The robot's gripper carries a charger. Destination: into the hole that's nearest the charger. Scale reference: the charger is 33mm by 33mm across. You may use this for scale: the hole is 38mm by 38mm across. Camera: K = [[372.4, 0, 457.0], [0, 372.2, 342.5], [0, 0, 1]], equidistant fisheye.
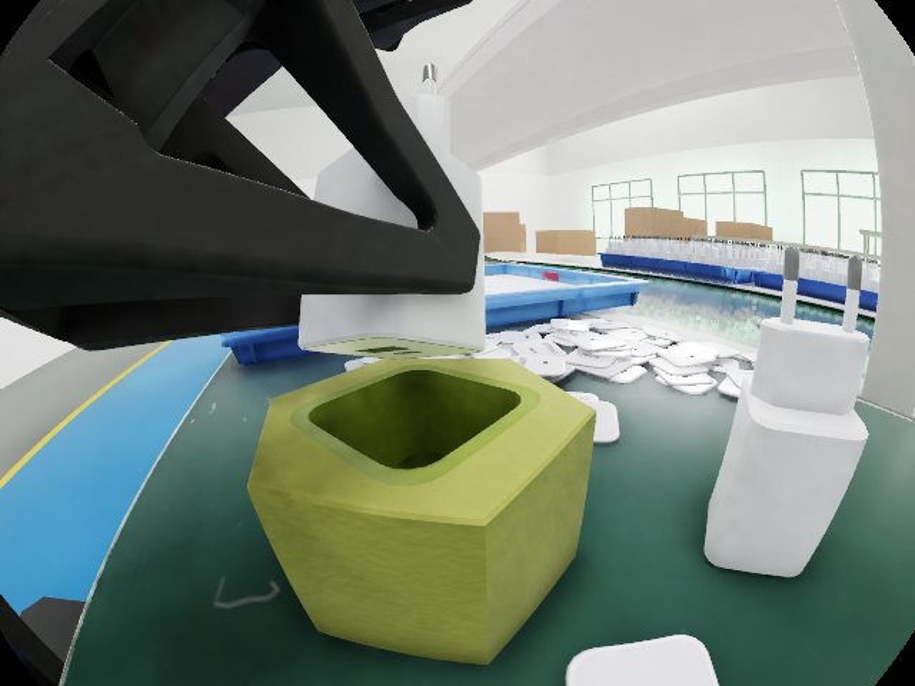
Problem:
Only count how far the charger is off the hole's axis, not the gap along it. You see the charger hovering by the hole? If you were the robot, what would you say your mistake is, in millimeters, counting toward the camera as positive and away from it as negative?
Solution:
-3.9 mm
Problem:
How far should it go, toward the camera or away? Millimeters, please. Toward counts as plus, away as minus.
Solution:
+3.9 mm
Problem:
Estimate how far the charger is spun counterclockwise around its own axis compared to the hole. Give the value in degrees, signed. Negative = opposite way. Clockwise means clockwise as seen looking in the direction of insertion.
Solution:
2
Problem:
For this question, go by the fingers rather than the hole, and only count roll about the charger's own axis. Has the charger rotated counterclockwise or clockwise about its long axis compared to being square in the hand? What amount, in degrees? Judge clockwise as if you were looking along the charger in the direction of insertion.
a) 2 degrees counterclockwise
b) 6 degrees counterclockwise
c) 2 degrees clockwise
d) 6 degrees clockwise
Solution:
b
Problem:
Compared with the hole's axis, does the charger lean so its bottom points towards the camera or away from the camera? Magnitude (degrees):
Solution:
towards, 23 degrees
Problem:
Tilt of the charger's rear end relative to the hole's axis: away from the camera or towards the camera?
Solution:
away
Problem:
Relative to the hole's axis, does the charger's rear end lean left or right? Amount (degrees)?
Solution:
right, 7 degrees
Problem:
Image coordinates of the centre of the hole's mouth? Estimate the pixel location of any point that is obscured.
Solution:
(412, 406)
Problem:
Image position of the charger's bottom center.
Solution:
(390, 351)
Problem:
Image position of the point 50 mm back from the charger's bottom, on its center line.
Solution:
(400, 156)
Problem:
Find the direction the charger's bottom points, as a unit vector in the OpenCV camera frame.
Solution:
[0.00, 0.99, -0.13]
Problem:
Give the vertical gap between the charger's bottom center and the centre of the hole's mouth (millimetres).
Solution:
11.9 mm
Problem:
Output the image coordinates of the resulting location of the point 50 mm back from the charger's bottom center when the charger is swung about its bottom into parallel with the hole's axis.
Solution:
(373, 120)
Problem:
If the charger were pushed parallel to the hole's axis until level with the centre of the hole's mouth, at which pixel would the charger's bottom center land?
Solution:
(396, 401)
